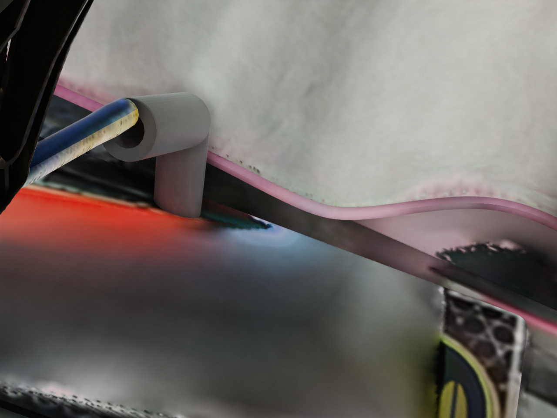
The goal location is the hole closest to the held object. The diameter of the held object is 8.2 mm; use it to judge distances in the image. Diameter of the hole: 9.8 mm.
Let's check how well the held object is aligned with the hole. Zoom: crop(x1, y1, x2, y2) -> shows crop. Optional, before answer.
crop(60, 30, 180, 150)
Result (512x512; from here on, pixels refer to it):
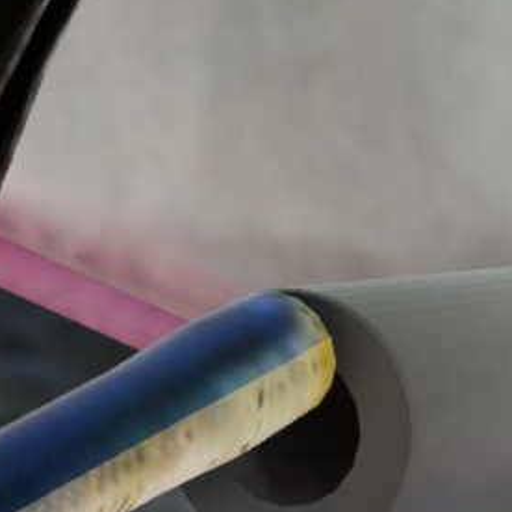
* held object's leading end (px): (276, 354)
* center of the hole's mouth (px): (287, 427)
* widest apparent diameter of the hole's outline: 160 px
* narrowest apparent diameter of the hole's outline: 142 px
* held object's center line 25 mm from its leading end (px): (76, 464)
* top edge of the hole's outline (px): (273, 347)
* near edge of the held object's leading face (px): (334, 346)
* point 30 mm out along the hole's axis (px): (48, 468)
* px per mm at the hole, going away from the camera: 14.6
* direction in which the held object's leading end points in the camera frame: [0.30, -0.34, 0.89]
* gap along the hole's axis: 2 mm
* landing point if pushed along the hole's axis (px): (288, 352)
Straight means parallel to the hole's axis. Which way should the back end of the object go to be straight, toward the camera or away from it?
Toward the camera, by 3°.
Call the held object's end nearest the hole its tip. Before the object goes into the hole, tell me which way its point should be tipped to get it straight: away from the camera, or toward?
Away
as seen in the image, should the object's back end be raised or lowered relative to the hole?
it should be raised.
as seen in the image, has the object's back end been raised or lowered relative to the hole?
it's been lowered.
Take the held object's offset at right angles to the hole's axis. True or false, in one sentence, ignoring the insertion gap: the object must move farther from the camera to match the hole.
True, it must move farther from the camera.
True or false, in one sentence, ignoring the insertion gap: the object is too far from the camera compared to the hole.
False, it is not too far from the camera.
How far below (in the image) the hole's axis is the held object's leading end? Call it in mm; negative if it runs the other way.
-5
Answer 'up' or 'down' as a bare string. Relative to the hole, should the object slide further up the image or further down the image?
down
